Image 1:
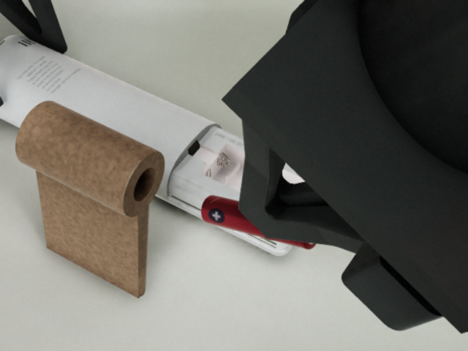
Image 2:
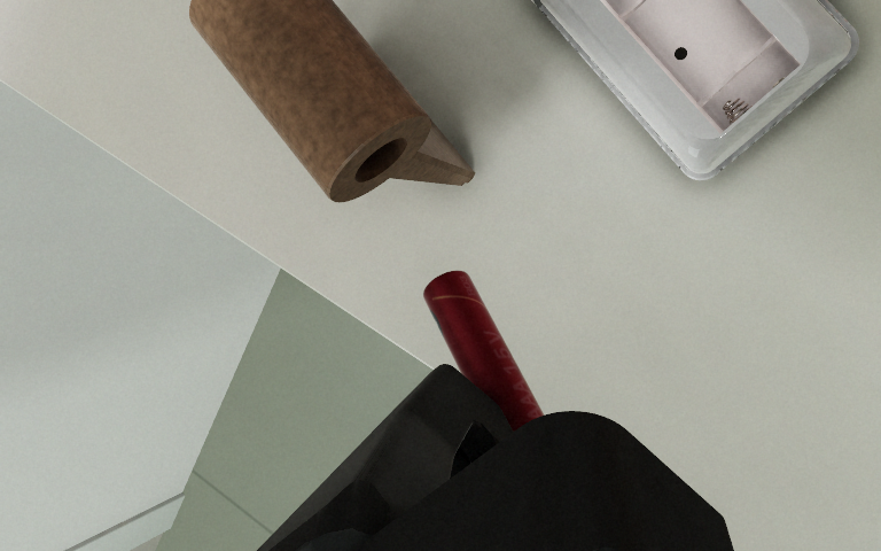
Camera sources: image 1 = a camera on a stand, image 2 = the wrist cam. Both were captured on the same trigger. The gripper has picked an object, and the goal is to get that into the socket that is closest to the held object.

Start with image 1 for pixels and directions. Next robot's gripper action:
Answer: Swing the object's back end 9 deg down in the image and 19 deg away from the camera, pivoting on its leading end. Move the object 2 mm down in the image and 8 mm away from the camera. Then push it straight in.
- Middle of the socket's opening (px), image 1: (144, 184)
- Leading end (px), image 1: (206, 208)
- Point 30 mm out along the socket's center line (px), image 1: (212, 218)
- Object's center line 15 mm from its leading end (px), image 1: (240, 216)
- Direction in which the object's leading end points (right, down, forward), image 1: [-0.79, -0.17, 0.59]
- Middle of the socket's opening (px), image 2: (381, 160)
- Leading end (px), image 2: (443, 280)
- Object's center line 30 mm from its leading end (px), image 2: (509, 409)
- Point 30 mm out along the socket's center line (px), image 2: (469, 269)
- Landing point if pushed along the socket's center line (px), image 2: (354, 169)
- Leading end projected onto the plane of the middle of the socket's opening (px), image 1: (138, 175)
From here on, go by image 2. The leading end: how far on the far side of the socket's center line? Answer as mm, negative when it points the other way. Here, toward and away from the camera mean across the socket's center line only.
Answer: -6
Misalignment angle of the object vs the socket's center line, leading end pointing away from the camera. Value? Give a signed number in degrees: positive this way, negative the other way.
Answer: 18
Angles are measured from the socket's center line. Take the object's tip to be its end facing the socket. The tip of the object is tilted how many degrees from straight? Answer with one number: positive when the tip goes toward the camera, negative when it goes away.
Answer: -18°
